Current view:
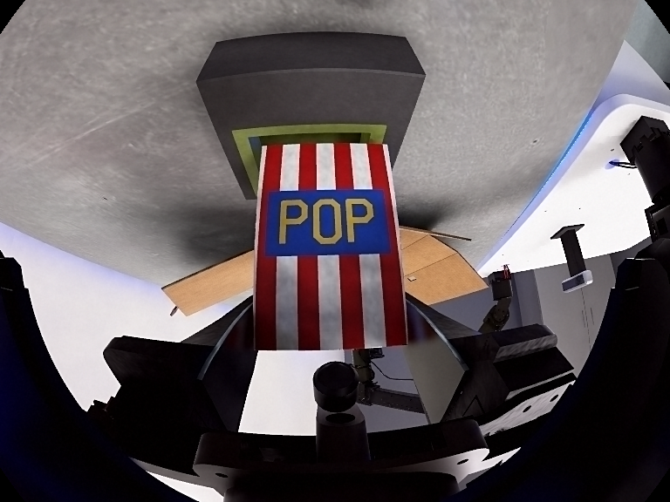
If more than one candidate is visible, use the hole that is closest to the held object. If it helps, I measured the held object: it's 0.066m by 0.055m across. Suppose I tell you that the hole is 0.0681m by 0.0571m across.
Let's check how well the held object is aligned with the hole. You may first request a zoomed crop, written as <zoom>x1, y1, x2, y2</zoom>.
<zoom>190, 30, 550, 390</zoom>
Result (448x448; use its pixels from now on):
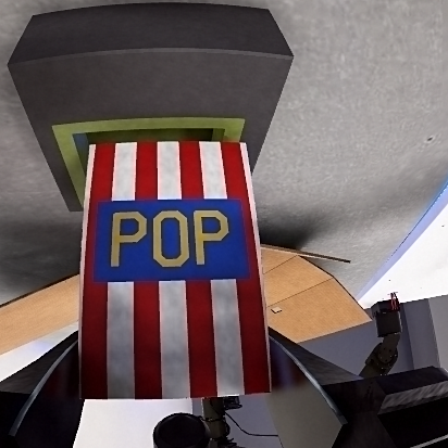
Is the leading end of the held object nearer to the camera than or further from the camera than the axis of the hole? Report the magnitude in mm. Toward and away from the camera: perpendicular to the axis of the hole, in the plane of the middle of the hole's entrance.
3.2 mm nearer
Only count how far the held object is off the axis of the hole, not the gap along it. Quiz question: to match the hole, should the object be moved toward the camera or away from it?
Away from it
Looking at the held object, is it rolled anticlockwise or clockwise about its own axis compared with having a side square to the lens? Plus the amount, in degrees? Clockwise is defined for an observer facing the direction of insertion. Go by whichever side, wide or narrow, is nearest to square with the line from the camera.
1° clockwise
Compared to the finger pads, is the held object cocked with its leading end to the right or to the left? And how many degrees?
0°
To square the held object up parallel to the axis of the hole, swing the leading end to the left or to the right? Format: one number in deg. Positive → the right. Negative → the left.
-1
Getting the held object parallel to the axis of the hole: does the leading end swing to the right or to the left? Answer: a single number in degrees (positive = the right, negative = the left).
-1
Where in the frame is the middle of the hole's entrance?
(150, 168)
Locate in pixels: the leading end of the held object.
(167, 179)
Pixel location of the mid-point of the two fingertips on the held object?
(172, 332)
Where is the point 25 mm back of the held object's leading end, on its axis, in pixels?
(168, 224)
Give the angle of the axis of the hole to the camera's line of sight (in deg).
52
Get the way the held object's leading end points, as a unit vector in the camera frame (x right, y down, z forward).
[-0.04, -0.94, 0.34]
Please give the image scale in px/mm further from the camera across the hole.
1.2
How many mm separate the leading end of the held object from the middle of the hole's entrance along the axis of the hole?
9.9 mm
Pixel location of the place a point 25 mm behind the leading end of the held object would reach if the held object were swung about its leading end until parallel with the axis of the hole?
(169, 224)
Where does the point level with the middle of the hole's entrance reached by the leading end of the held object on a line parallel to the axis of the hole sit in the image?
(166, 163)
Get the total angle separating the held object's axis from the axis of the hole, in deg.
1
